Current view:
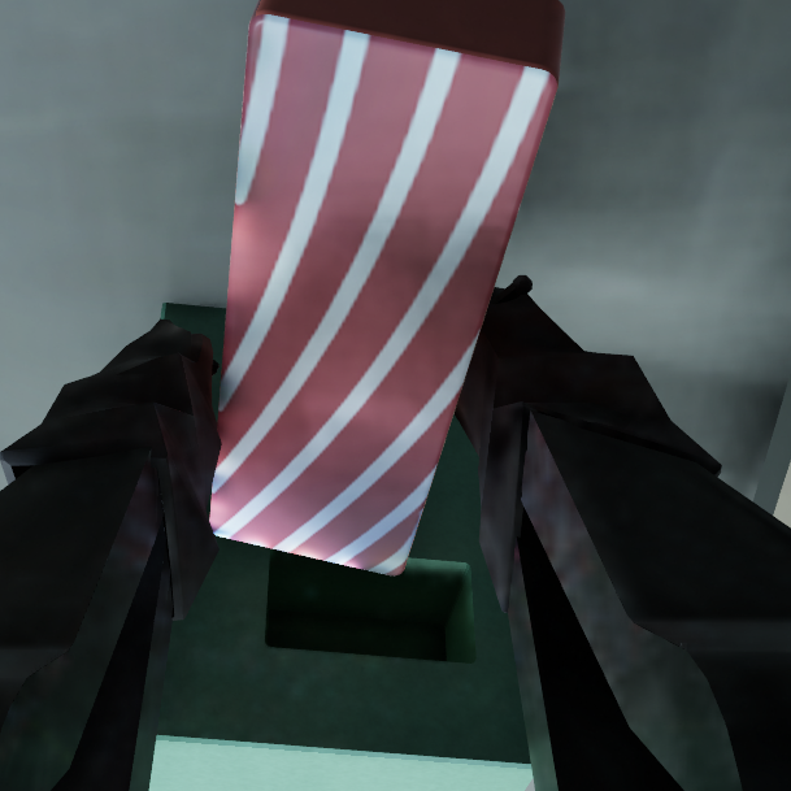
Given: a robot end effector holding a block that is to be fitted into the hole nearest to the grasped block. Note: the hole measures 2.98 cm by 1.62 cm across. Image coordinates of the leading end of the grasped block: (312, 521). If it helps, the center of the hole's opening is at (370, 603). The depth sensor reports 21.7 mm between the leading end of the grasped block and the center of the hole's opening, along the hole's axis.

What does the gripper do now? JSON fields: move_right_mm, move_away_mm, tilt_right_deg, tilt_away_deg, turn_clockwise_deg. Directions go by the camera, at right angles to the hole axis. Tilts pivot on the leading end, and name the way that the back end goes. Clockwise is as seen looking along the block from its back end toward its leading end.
{"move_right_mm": 10.4, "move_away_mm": 3.2, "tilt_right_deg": 0, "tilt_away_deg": -1, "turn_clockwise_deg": -9}

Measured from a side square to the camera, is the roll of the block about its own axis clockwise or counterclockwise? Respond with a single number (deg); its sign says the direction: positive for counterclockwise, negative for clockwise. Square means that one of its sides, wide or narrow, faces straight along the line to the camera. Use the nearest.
-1.7

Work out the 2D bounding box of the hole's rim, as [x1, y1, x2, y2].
[264, 545, 476, 664]

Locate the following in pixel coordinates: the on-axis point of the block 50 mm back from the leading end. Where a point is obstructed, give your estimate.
(368, 237)

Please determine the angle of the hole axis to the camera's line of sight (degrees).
30.1°

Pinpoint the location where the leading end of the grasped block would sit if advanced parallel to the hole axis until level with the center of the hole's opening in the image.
(295, 603)

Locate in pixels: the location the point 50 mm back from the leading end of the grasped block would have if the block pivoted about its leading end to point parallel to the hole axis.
(370, 243)
